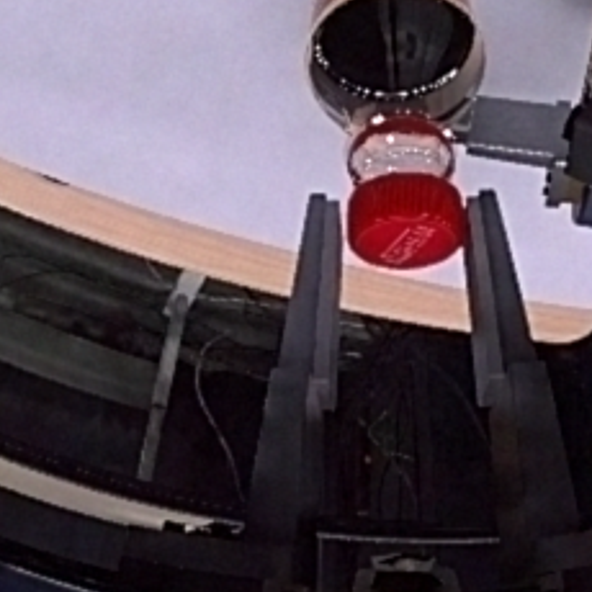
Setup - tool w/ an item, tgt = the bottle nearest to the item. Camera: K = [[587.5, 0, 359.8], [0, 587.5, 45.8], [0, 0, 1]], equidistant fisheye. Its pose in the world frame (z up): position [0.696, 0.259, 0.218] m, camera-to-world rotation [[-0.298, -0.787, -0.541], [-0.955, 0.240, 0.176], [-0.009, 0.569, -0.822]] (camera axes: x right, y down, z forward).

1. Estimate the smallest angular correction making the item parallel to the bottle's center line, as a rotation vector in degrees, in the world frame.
[2, 5, 0]
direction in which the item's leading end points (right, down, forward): [0.02, -0.65, 0.76]
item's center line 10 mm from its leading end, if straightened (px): (406, 234)
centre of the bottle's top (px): (403, 198)

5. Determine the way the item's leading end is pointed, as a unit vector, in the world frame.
[0.09, -0.04, -0.99]
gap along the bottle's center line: 3.5 mm
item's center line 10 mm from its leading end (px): (405, 237)

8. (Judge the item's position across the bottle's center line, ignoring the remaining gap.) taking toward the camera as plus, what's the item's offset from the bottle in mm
+1.9 mm
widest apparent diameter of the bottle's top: 95 px
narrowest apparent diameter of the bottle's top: 60 px

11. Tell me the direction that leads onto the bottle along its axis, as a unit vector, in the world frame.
[0.00, 0.00, -1.00]
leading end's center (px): (404, 204)
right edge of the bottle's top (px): (450, 195)

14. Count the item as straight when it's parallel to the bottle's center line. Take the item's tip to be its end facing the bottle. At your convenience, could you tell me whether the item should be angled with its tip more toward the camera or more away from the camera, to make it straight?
Away
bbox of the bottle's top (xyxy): [355, 166, 450, 227]

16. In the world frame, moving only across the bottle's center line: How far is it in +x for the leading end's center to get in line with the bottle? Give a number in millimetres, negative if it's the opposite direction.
-1.8
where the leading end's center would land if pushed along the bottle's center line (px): (404, 194)
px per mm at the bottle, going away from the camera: 2.4
